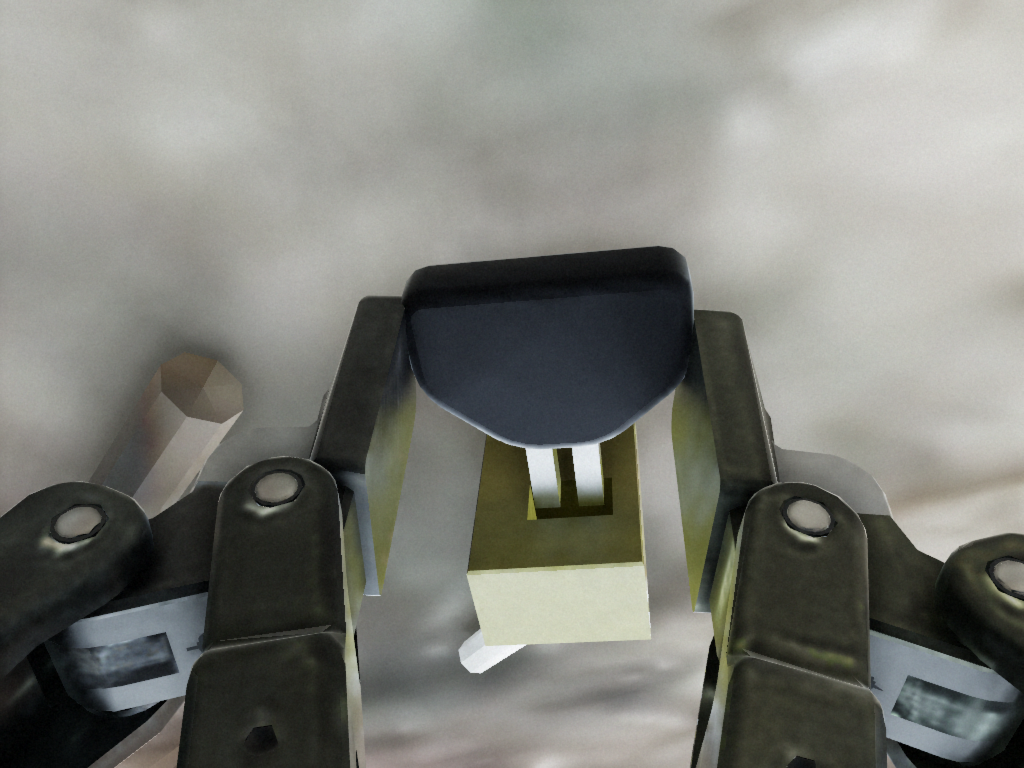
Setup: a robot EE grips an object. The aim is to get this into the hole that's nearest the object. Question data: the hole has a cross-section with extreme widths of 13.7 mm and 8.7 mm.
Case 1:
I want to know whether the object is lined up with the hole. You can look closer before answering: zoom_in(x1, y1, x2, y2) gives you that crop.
zoom_in(440, 220, 740, 520)
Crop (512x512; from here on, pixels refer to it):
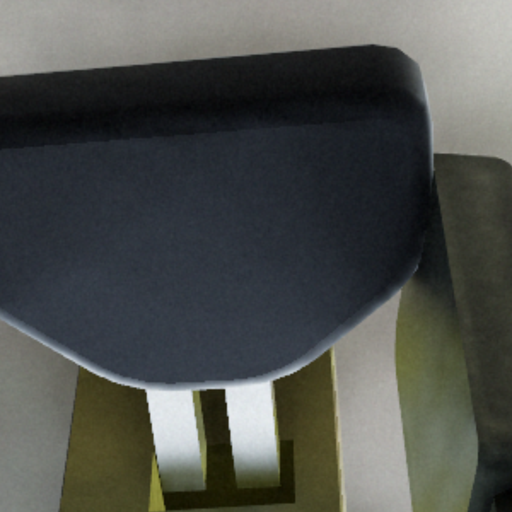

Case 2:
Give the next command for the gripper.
It's lined up and straight, so push it straight in.

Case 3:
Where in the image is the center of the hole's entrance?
[222, 475]

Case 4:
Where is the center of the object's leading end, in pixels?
[221, 467]

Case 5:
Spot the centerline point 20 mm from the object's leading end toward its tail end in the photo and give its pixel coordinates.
[200, 300]

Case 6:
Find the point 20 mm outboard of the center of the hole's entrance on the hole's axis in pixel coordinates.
[196, 309]

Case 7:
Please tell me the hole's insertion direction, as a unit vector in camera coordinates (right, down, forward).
[0.15, 0.80, 0.58]

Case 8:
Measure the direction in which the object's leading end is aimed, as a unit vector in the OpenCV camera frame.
[0.13, 0.80, 0.59]

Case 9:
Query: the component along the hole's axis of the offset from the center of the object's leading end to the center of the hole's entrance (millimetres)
1.1

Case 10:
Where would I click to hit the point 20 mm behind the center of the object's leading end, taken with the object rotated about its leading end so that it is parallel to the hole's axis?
[195, 300]

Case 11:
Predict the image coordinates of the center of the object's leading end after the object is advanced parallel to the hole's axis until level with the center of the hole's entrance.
[222, 475]

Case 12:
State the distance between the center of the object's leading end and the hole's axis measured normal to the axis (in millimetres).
0.1
